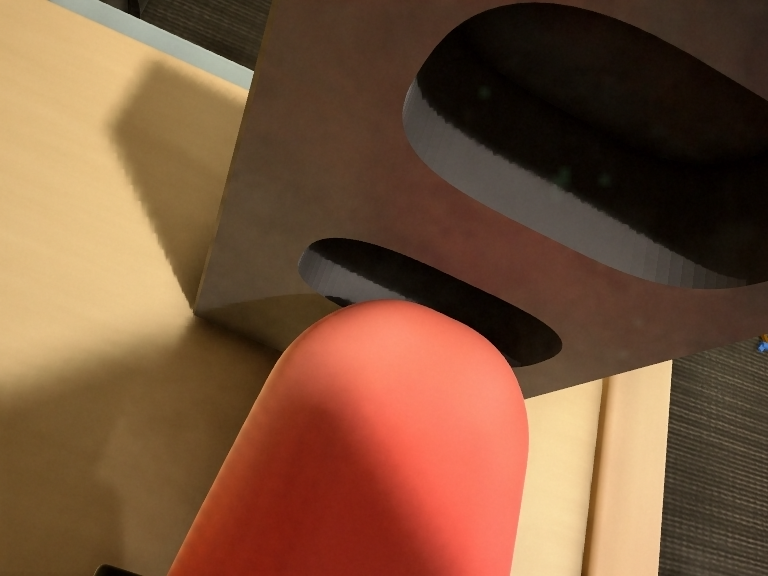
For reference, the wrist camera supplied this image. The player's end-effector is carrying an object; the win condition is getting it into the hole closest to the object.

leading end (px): (429, 321)
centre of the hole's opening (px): (427, 310)
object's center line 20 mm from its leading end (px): (384, 462)
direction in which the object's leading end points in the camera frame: [0.31, -0.86, 0.40]
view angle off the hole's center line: 67°
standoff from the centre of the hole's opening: 2.8 mm
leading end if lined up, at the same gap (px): (421, 327)
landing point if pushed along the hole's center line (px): (435, 303)

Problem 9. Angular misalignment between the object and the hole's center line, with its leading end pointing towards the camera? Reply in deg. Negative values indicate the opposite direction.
+1

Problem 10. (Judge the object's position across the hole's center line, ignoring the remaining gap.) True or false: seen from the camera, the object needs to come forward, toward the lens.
False

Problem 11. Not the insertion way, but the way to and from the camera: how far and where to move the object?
3.2 mm farther from the camera

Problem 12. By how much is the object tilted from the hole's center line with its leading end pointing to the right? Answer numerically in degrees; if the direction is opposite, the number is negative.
+1
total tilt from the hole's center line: 1°
